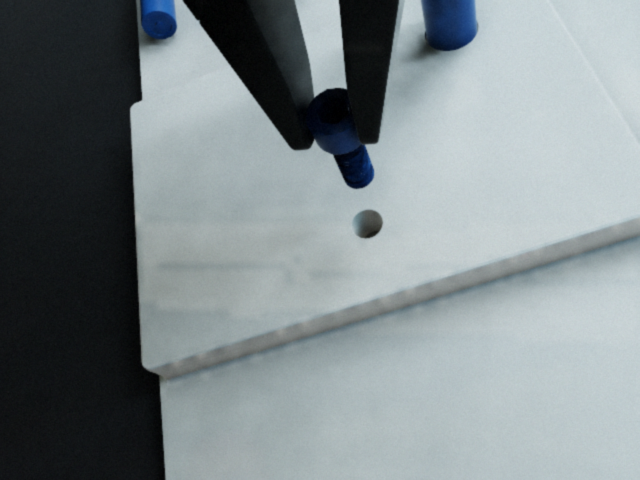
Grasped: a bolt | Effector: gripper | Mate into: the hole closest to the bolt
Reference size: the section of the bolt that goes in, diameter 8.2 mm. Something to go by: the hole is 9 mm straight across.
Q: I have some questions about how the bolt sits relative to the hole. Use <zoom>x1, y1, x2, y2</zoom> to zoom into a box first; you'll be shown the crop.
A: <zoom>260, 120, 430, 290</zoom>
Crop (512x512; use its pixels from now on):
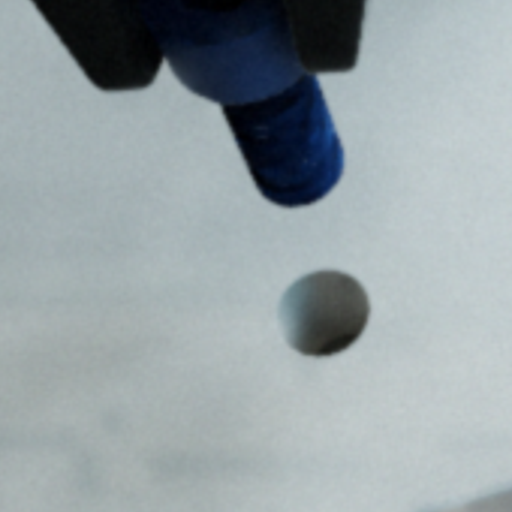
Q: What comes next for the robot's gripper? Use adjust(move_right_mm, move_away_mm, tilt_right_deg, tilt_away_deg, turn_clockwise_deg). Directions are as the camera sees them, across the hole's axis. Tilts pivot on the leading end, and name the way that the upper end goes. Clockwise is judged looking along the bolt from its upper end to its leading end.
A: adjust(-3.8, -4.3, -1, 2, 0)
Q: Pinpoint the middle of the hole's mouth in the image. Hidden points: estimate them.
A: (321, 312)
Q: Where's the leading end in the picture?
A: (300, 169)
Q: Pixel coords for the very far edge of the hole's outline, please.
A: (304, 275)
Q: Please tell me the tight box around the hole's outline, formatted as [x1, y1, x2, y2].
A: [275, 270, 368, 355]
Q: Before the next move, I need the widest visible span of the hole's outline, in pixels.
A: 94 px
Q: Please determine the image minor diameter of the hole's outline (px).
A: 82 px
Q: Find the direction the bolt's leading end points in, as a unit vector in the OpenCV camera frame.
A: [0.26, 0.40, 0.88]
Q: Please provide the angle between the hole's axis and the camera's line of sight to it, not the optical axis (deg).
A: 30°
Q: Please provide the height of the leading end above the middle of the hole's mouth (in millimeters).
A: 17 mm
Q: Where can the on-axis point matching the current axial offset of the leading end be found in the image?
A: (278, 225)
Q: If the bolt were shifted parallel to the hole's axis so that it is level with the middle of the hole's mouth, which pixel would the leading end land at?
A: (340, 260)
